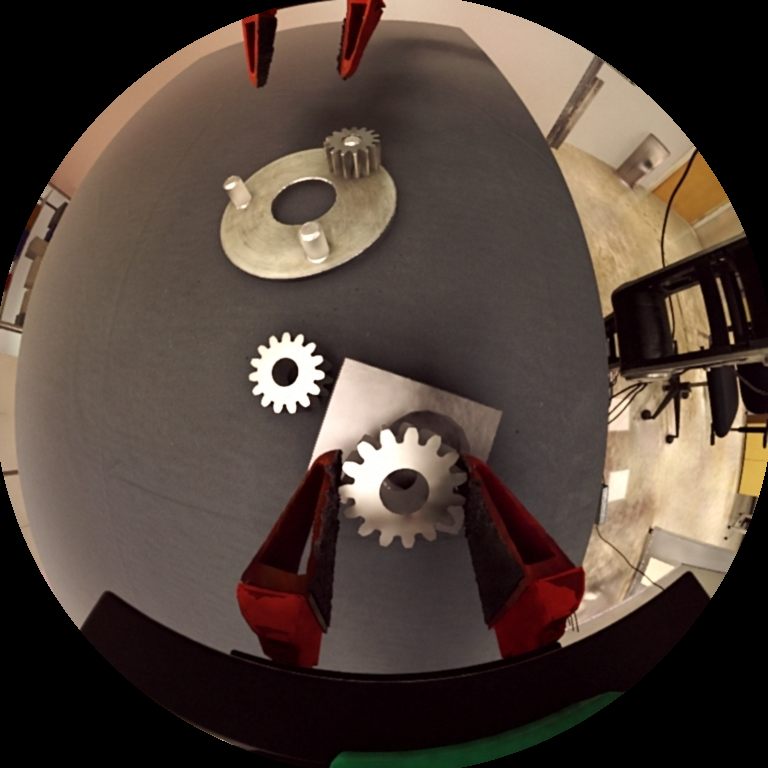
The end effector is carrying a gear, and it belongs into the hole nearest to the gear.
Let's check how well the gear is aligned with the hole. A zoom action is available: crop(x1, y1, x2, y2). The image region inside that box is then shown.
crop(280, 340, 520, 580)
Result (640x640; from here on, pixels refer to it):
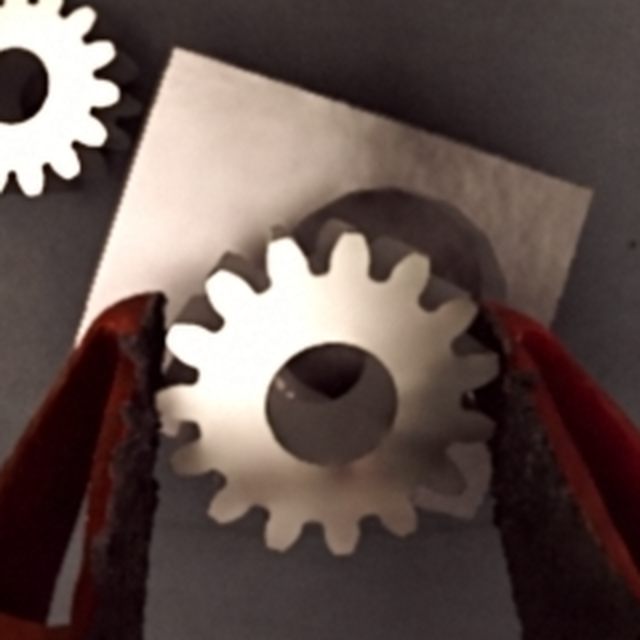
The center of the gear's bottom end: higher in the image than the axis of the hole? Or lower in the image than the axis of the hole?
Lower
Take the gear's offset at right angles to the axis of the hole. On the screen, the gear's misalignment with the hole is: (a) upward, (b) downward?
(b) downward
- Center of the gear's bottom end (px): (316, 356)
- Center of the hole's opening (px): (386, 312)
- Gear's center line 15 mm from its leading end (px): (324, 382)
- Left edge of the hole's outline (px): (259, 314)
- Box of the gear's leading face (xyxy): [177, 219, 450, 480]
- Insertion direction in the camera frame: [-0.01, 0.08, 1.00]
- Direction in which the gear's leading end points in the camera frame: [-0.01, 0.09, 1.00]
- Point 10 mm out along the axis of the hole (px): (397, 324)
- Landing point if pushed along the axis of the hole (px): (311, 338)
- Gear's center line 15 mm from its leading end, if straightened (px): (324, 383)
